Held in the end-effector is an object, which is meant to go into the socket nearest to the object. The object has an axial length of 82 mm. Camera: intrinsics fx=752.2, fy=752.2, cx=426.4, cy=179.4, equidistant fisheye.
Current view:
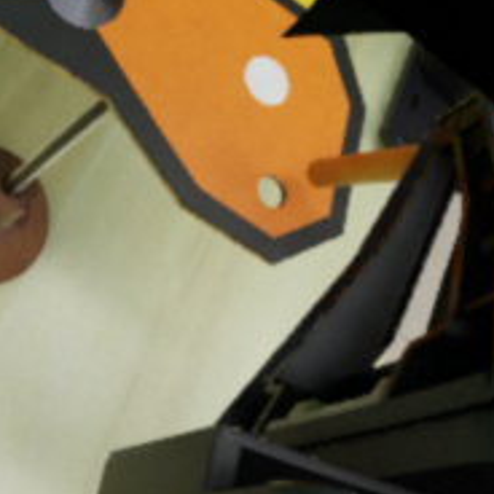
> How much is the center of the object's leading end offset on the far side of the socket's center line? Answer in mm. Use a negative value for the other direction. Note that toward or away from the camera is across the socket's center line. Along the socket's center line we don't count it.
4.3

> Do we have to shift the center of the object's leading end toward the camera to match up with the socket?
Yes

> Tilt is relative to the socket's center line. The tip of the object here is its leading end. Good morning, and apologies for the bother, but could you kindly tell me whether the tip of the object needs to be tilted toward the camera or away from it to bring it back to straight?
Toward

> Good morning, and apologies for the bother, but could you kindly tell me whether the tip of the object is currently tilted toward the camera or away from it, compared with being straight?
Away

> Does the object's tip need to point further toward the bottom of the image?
Yes
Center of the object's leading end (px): (317, 173)
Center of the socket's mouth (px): (272, 191)
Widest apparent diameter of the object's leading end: 29 px
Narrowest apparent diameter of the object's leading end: 25 px
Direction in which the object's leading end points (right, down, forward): [-0.60, 0.05, 0.80]
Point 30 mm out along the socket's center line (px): (336, 164)
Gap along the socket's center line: 16.4 mm
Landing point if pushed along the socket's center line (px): (283, 187)
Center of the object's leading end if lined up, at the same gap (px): (305, 177)
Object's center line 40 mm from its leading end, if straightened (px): (417, 131)
